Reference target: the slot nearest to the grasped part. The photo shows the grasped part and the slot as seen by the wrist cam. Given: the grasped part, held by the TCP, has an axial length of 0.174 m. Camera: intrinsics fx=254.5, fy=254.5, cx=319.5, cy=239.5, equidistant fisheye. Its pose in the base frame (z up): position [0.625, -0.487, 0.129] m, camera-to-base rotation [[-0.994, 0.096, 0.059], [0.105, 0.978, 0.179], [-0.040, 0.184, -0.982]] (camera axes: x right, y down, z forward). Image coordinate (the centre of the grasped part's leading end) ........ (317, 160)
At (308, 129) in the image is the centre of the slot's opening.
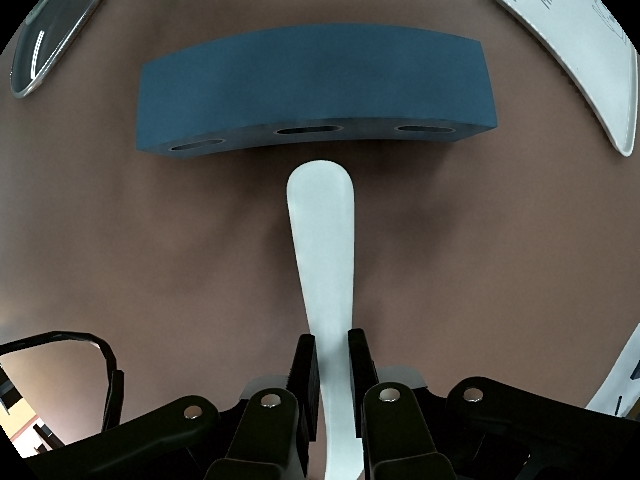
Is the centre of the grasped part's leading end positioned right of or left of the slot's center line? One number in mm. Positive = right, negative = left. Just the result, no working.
2.7

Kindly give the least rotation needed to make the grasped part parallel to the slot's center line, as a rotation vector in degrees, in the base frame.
[-10, 0, -2]

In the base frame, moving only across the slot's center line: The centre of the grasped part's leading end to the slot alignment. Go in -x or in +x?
+x
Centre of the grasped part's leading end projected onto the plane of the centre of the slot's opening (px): (315, 123)

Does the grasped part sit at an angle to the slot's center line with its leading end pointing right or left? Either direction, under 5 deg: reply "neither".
neither

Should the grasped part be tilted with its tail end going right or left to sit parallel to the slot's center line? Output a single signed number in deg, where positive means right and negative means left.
-1

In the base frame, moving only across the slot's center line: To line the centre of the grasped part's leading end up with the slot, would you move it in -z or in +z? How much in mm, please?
-z, 8.5 mm
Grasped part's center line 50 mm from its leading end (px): (327, 296)

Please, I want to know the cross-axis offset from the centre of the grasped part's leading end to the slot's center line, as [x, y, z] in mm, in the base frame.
[3.2, -0.2, -8.5]

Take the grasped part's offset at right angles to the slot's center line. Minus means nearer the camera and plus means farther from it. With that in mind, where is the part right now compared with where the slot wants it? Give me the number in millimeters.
-8.7 mm

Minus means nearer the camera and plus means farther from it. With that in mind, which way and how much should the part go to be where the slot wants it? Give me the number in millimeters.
+8.7 mm

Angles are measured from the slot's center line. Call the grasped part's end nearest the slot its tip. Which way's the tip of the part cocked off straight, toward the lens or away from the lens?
Away

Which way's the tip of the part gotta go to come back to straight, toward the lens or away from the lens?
Toward
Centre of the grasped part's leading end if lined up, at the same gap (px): (310, 163)
